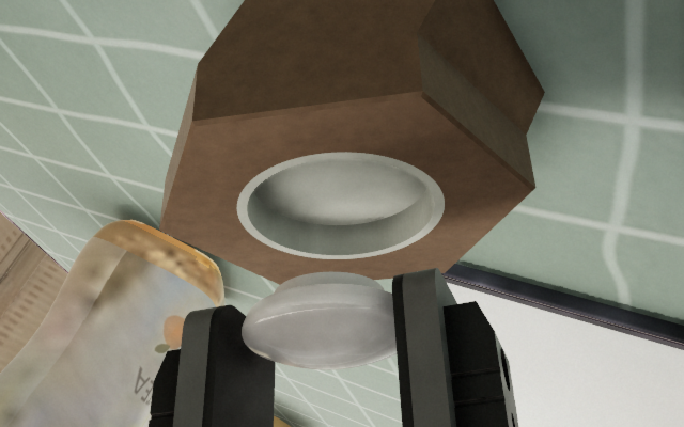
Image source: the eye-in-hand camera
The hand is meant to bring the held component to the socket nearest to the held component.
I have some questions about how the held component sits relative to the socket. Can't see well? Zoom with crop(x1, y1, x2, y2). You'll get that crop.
crop(160, 57, 530, 427)
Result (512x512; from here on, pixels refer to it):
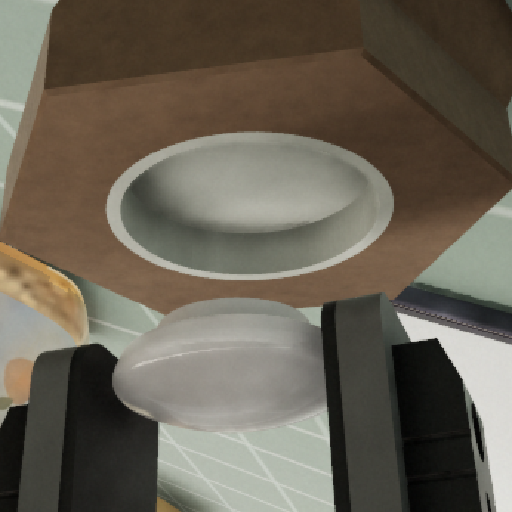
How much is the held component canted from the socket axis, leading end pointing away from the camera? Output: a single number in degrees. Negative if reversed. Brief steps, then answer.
Leading end at (233, 330)
10 mm back along its center line: (235, 407)
If it were straight, that would be at (235, 407)
The difference has a component of 0.3 px away from the camera
At about 2.92 px/mm, that's 0.3 / 2.92 = 0.1 mm
Its rear end leans asin(0.1 / 10) = 1° that way, so its leading end points towards the camera
So: -1
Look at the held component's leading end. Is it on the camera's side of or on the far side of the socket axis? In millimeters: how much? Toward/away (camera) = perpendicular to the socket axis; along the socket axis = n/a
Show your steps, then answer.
Leading end at (233, 330), socket at (250, 215)
Gap along the axis ≈ 15.9 mm
Pushed straight in, it lands at (232, 221)
Its miss has a component of 6.3 px away from the camera
Scale that way ≈ 3.85 px/mm
Offset = 6.3 / 3.85 = 1.6 mm
So: Far side, 1.6 mm
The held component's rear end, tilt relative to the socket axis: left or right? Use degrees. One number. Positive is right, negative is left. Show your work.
Leading end at (233, 330)
10 mm back along its center line: (235, 407)
If it were straight, that would be at (235, 407)
The difference has a component of 0.7 px right
At about 8.34 px/mm, that's 0.7 / 8.34 = 0.1 mm
Its rear end leans asin(0.1 / 10) = 1° that way, so its leading end points left
So: 1
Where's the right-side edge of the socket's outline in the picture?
(378, 212)
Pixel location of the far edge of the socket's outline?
(250, 274)
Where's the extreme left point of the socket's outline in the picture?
(120, 217)
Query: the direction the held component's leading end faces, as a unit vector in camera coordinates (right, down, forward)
[-0.03, -0.86, 0.50]
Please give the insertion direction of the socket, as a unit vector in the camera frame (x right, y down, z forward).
[-0.02, -0.86, 0.51]
